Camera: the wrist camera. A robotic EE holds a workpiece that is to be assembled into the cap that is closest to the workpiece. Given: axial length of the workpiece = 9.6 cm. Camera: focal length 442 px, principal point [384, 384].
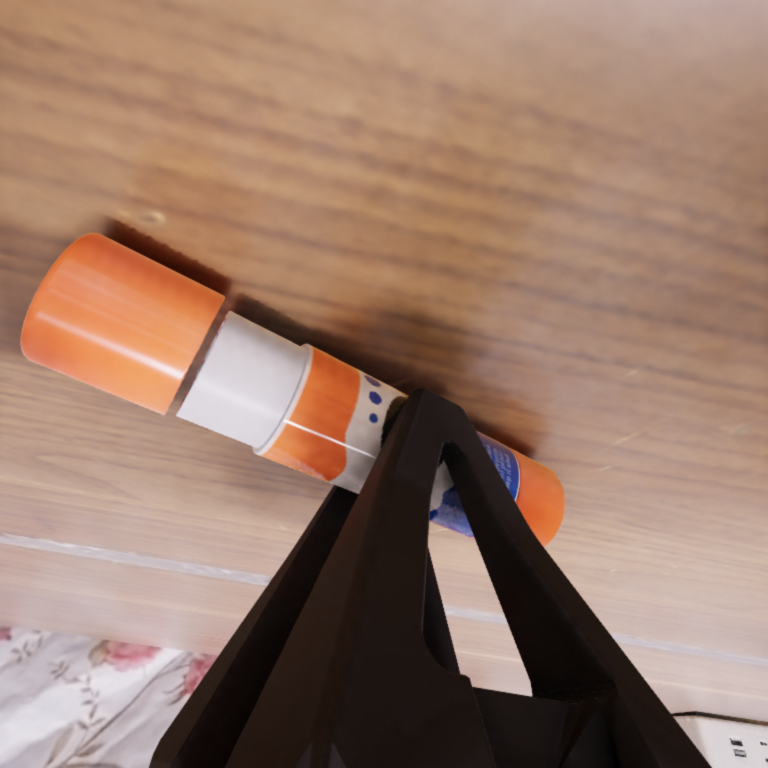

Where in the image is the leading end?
[202, 362]

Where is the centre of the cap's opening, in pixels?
[195, 354]

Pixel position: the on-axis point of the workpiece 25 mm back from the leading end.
[309, 410]

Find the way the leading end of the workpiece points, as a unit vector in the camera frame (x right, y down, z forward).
[-0.82, -0.42, -0.38]

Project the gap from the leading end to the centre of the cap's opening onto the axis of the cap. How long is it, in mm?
1.9 mm

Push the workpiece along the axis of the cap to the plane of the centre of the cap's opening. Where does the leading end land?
[193, 358]

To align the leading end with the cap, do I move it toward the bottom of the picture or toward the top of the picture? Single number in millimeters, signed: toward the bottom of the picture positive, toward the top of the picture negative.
-0.7

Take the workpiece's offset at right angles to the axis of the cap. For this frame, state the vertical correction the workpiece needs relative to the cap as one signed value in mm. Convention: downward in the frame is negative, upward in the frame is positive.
+0.7 mm
